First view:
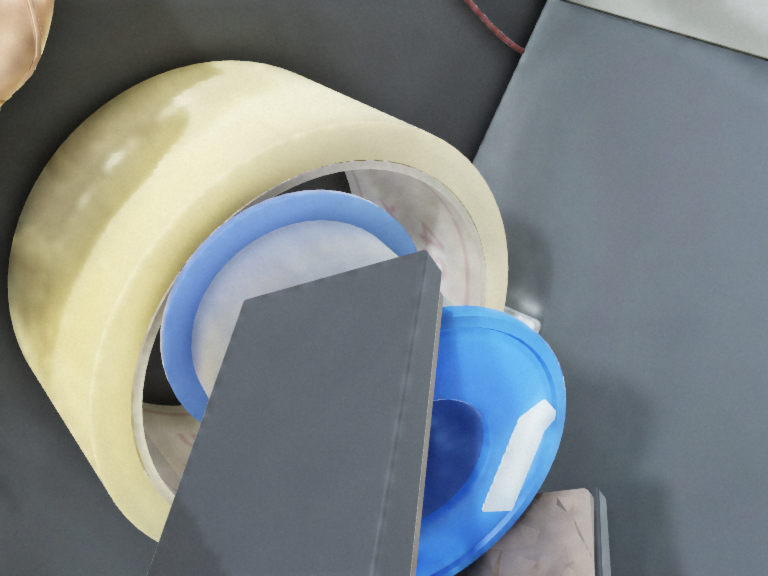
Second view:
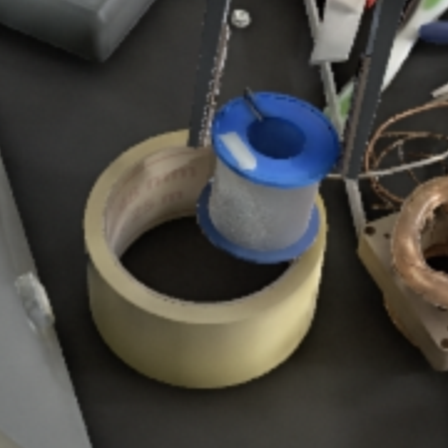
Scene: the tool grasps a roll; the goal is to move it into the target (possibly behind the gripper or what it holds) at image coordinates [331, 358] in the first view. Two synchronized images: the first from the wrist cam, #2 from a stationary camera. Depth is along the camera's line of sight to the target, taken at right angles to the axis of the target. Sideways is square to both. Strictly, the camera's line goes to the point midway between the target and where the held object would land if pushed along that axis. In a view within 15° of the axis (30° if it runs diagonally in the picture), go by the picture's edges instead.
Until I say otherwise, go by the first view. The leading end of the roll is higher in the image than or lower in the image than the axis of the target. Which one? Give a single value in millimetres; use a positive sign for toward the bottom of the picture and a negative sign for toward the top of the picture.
-1.5
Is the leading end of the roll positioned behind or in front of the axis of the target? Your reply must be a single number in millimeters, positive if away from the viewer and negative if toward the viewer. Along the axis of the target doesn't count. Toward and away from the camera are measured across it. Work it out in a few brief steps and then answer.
The first view: leading end at [298, 319], target at [331, 358]
The second view: leading end at [258, 216], target at [206, 220]
Let g be the gap along the axis, d the offset away from the first view's camera, and s the offset downward in the first view
s ≈ -1.5 mm
In the first view it looks -8.9 mm out along the axis: 0.71 g + 0.7 d = -8.9
In the second view it looks 20.3 mm across the axis (right is positive): -1.0 d + 0.06 s = 20.3
Solving: g = 7.6 mm, d = -20.4 mm
=> -20.4
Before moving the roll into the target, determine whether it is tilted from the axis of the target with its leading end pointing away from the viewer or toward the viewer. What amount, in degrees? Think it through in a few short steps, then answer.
If it were straight, the roll would be seen about 42° from end-on
It's seen about 37° from end-on
Its back end leans 42 - 37 = 5° toward the viewer, so its leading end points away from the viewer
=> 5° away
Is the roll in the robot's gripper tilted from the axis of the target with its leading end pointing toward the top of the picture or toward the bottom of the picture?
Up
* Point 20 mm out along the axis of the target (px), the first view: [389, 409]
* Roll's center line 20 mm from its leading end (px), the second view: [266, 181]
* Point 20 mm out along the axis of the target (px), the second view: [208, 189]
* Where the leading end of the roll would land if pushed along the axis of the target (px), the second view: [257, 227]
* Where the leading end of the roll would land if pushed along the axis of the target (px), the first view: [277, 302]
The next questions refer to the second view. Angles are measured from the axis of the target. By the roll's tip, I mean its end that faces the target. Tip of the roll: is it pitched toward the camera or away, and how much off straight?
Toward, 6°
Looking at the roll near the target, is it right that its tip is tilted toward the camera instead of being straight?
Yes
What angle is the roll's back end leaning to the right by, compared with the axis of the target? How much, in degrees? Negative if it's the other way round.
5
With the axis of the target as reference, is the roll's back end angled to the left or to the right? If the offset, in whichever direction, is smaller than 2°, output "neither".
Right
